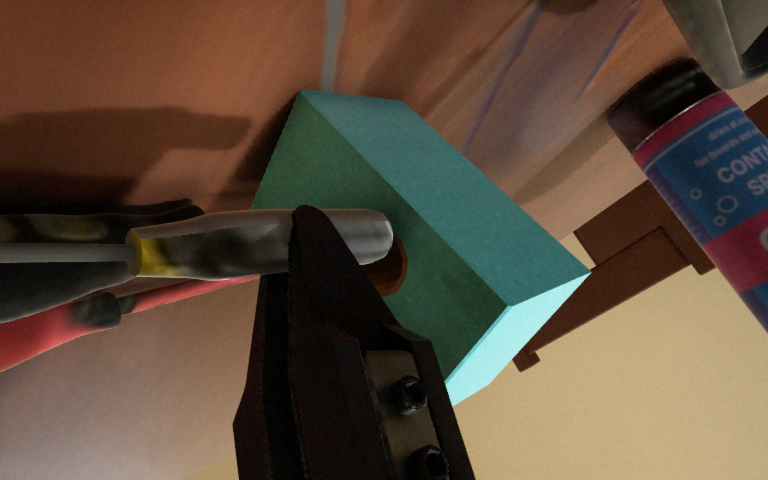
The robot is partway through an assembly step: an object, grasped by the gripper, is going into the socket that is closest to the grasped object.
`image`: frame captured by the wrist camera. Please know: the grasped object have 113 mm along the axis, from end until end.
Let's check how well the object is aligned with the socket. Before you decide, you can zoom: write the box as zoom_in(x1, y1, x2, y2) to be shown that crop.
zoom_in(250, 80, 510, 340)
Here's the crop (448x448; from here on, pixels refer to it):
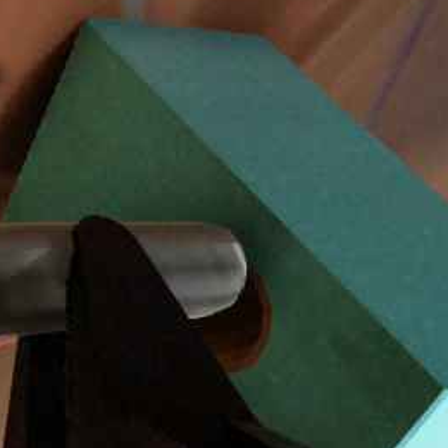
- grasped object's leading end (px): [223, 268]
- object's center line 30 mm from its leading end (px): [34, 276]
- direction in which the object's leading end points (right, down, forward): [0.71, -0.04, 0.71]
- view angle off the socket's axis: 43°
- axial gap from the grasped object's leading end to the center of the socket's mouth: 5 mm
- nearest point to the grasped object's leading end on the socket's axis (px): [199, 316]
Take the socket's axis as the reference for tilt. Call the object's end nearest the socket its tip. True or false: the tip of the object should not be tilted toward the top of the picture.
False
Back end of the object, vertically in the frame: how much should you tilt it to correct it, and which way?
5°, down
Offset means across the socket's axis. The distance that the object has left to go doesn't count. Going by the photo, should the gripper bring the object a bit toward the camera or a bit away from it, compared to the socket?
A bit away from the camera, 6 mm.
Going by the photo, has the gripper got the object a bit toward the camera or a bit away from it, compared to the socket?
A bit toward the camera, 6 mm.
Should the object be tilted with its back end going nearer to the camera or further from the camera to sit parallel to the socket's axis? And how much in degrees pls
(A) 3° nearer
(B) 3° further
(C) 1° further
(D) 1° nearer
A
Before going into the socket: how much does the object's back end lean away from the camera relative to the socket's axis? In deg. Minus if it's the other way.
3
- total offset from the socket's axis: 9 mm
